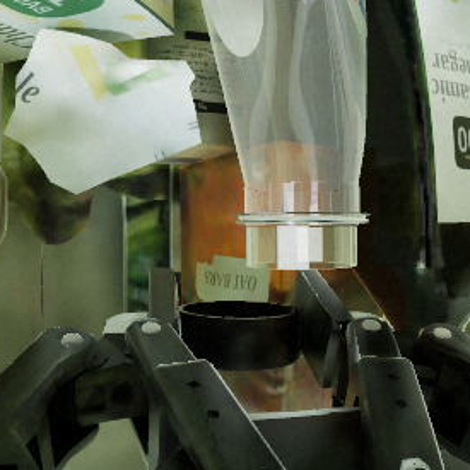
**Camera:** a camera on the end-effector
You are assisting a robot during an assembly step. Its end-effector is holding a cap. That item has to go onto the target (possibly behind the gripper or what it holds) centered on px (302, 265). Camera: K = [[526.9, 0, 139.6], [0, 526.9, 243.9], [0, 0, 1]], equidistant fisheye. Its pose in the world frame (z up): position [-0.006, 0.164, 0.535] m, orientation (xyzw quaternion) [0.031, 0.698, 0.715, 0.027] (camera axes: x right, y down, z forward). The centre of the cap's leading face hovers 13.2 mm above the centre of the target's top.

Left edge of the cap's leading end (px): [177, 306]
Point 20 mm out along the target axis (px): [300, 332]
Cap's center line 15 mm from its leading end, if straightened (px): [237, 355]
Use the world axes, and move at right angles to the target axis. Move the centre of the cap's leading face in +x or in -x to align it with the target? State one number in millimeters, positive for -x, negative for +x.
+18.7
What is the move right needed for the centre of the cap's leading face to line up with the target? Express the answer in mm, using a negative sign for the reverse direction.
+19.4
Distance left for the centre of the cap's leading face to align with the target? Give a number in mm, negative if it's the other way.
-19.4
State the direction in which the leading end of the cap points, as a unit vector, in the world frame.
[0.00, -0.01, -1.00]
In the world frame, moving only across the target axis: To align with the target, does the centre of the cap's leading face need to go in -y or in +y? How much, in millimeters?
Unclear from this view: somewhere between 9.0 mm -y and 1.0 mm +y. I'd look again from closer, or from another side.
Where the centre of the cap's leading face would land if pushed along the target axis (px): [238, 265]
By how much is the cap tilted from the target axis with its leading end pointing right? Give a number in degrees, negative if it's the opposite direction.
0
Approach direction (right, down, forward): [-0.01, -1.00, -0.02]
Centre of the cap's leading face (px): [238, 307]
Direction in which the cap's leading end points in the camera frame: [-0.01, -1.00, -0.03]
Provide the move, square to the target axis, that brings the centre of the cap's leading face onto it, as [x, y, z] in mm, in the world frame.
[-18.7, -5.9, 0.0]
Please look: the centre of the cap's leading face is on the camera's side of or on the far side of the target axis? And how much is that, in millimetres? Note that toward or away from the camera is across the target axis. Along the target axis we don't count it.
Unclear from this view: somewhere between 4.0 mm to the camera's side and 20.0 mm to the far side. A closer look or another angle would help.
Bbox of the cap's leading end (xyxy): [176, 299, 300, 318]
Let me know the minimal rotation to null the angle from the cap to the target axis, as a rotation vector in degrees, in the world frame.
[1, 0, 0]
